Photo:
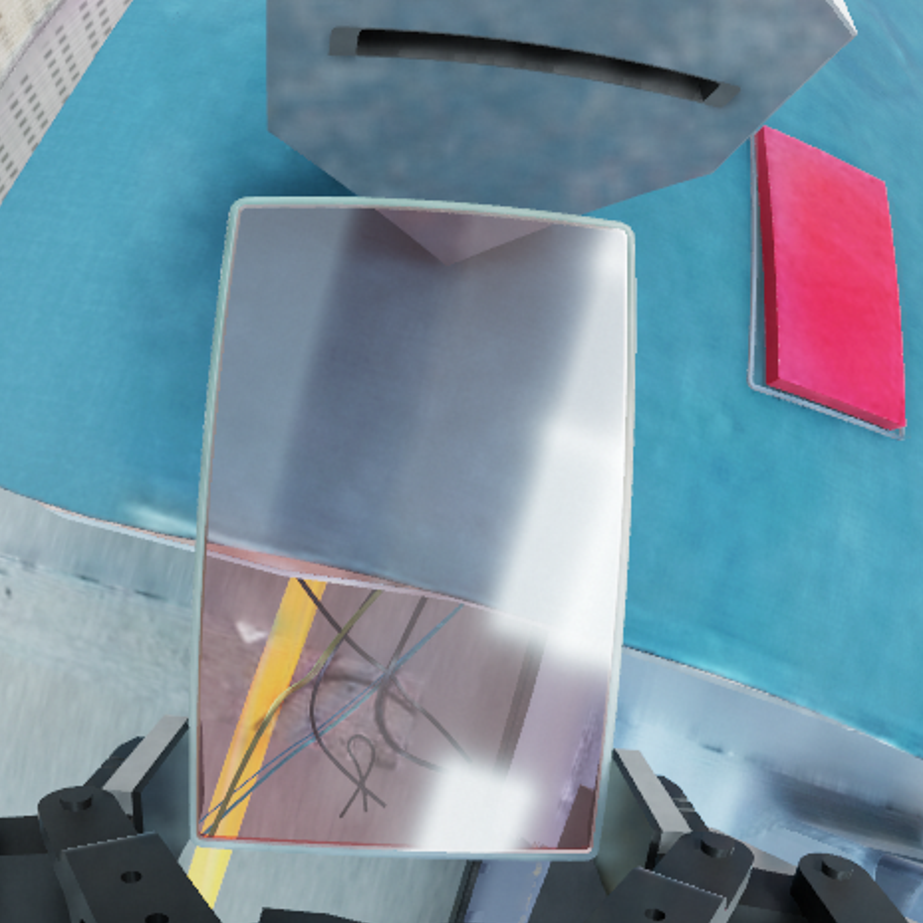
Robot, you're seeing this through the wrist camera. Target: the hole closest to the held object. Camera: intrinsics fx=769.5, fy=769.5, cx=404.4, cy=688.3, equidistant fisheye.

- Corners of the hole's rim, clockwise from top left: (359, 28), (721, 83), (704, 102), (355, 54)
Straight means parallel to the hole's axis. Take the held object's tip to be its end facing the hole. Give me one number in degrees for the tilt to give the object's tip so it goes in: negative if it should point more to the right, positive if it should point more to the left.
+7.1°
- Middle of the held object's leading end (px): (431, 203)
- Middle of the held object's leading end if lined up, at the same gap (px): (571, 205)
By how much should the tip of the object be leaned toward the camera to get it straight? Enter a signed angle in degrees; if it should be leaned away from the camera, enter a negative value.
-5.6°
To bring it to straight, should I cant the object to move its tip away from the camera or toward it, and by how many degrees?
Tip away from the camera, 5.6°
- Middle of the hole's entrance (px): (548, 59)
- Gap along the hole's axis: 39.1 mm
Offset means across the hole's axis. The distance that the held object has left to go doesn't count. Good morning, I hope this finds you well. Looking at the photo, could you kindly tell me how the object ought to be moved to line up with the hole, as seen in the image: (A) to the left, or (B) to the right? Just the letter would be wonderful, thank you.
B
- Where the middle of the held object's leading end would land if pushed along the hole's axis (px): (420, 56)
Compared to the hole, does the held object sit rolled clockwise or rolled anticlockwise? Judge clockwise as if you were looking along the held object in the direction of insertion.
Anticlockwise
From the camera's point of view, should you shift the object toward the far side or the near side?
The far side
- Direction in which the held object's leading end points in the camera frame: [0.06, -0.98, -0.19]
